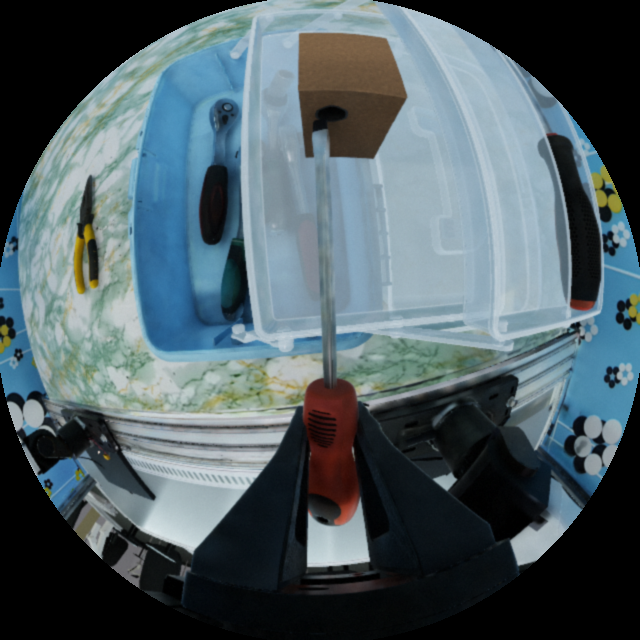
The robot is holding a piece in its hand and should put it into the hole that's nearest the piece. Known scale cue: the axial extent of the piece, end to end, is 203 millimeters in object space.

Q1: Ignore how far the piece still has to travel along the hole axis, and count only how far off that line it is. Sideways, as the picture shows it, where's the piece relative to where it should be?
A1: Too far left
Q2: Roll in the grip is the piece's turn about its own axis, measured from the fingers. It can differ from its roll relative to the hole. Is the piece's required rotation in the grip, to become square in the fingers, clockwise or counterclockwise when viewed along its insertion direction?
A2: Clockwise
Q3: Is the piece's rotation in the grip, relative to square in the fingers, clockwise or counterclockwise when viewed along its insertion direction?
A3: Counterclockwise
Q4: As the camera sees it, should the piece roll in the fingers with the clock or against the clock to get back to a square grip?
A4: with the clock
